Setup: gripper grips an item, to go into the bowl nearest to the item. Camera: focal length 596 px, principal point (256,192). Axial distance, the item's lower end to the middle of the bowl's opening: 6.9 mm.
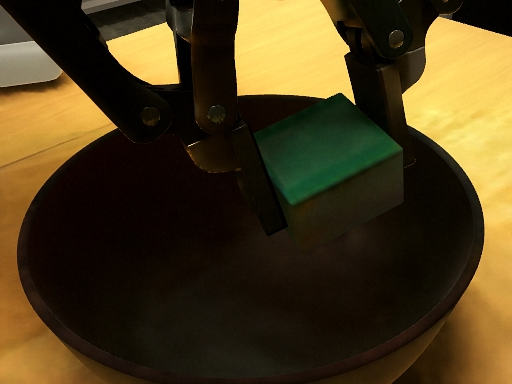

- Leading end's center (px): (326,196)
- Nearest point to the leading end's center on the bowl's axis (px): (246,180)
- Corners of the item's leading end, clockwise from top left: (254,189), (347,143), (405,203), (303,257)
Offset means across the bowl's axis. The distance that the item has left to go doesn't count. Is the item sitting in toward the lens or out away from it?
in
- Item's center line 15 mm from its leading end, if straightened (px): (327,160)
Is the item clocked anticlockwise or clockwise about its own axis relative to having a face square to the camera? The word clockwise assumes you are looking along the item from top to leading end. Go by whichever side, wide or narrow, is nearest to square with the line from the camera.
Anticlockwise
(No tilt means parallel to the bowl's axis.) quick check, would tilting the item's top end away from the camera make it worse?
no
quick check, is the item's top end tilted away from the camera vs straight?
no
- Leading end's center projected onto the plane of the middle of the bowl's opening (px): (326,211)
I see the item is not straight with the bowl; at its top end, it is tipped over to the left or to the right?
It is tipped to the left.
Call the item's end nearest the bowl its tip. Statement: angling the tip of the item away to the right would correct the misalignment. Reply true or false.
false
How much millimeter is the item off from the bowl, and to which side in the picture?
29 mm to the right
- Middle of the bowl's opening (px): (248,195)
